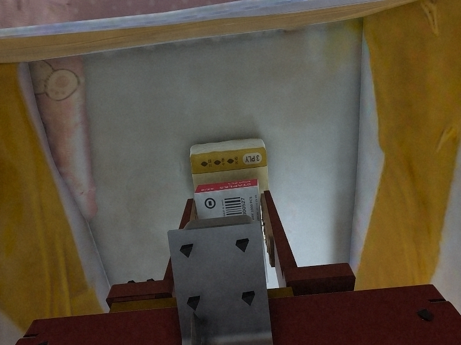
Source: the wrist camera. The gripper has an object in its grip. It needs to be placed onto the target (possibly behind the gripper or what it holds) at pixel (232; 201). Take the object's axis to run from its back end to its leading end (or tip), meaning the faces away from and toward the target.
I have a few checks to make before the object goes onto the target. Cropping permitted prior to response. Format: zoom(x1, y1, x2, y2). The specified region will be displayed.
zoom(130, 110, 330, 310)
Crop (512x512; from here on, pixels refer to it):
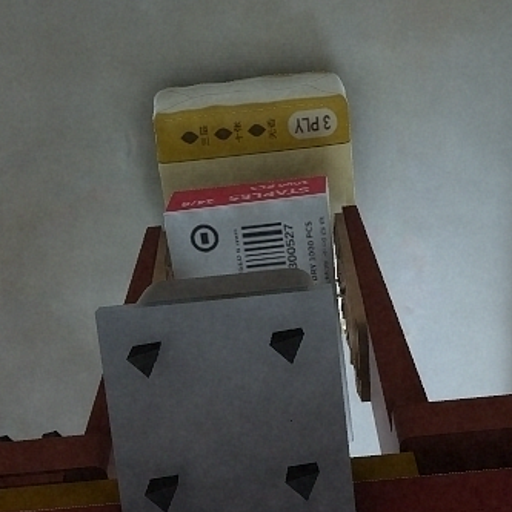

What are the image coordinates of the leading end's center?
(264, 304)

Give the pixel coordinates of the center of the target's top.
(261, 233)

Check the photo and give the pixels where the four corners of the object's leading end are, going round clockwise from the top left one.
(171, 190), (326, 174), (347, 406), (209, 419)

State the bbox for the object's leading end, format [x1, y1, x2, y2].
[171, 174, 347, 419]

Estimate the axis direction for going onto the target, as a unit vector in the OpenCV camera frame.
[-0.01, -0.38, 0.92]

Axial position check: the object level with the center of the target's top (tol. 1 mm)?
No

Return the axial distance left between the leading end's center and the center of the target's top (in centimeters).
1.9 cm

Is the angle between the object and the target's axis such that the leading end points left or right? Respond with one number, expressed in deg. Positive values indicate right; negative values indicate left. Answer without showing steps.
1

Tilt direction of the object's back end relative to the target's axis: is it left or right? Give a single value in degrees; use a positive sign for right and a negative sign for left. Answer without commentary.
-1

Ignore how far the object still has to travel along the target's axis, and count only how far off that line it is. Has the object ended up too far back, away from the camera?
Yes

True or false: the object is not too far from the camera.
False

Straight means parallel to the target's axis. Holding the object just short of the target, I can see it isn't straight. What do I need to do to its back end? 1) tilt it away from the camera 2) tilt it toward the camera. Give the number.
1

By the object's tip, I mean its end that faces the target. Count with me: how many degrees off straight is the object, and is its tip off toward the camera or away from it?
4 degrees, away from the camera.

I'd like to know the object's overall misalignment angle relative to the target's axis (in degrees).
4°
